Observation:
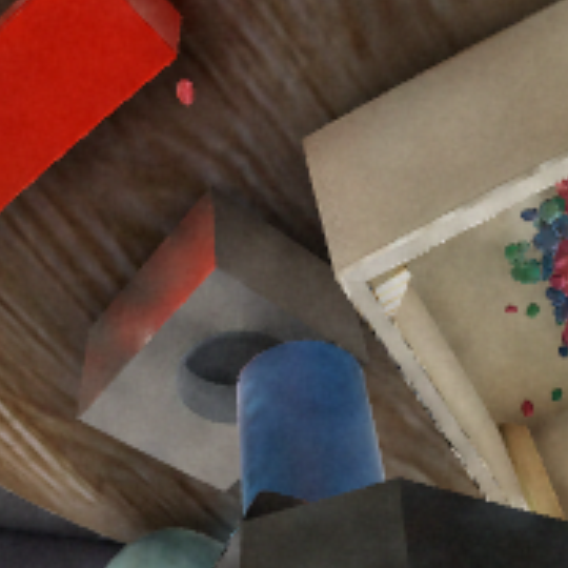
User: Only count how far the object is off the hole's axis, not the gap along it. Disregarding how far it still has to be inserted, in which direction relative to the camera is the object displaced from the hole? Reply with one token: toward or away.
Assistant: toward
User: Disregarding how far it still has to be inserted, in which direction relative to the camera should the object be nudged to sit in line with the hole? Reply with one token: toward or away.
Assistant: away
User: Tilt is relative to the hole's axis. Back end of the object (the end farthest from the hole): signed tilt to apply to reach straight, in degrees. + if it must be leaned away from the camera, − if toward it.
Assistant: -3°
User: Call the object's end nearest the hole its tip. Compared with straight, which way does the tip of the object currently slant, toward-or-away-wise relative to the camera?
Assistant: Toward the camera
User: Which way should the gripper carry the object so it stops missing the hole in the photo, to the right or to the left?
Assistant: It should carry it to the left.
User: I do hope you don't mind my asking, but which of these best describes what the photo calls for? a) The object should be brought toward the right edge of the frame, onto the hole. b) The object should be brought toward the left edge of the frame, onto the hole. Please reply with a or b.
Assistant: b
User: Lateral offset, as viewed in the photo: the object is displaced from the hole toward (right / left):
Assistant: Right
